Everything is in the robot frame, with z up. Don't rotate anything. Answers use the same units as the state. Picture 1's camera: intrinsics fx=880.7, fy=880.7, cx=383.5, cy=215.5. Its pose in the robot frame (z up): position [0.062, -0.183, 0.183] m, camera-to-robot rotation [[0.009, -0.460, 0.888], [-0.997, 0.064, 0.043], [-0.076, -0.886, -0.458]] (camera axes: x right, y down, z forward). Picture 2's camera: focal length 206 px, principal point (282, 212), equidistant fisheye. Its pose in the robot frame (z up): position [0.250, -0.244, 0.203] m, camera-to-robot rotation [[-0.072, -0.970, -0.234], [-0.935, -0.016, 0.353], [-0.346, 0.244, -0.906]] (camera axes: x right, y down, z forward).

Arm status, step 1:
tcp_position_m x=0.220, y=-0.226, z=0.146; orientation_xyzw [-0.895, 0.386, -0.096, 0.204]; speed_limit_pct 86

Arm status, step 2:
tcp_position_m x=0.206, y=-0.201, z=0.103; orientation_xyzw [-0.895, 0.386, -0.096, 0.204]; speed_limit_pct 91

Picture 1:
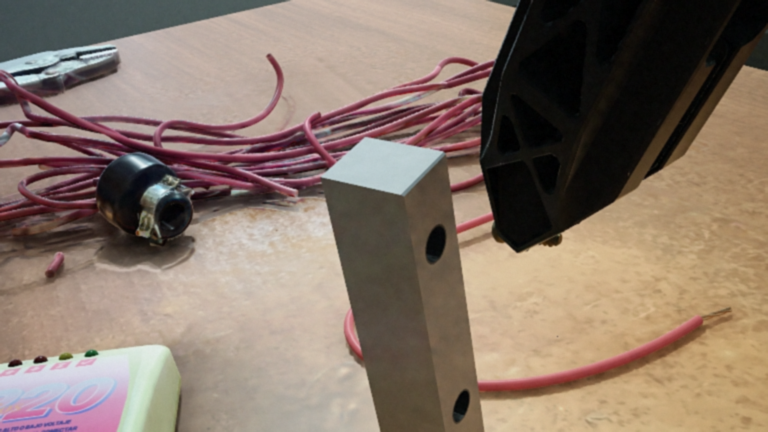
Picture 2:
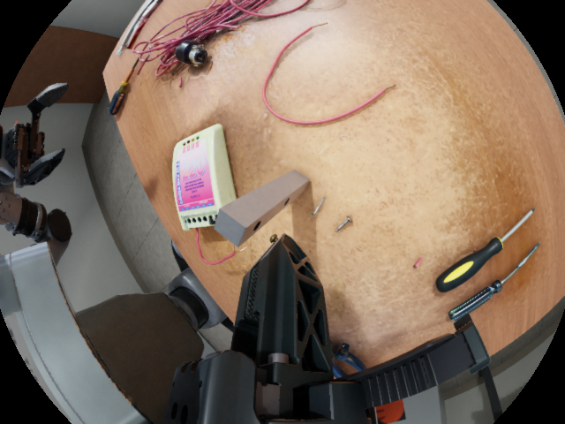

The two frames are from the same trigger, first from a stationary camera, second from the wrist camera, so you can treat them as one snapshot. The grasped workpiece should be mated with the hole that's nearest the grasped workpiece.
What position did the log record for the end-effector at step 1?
x=0.220, y=-0.226, z=0.146
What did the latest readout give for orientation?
[-0.895, 0.386, -0.096, 0.204]
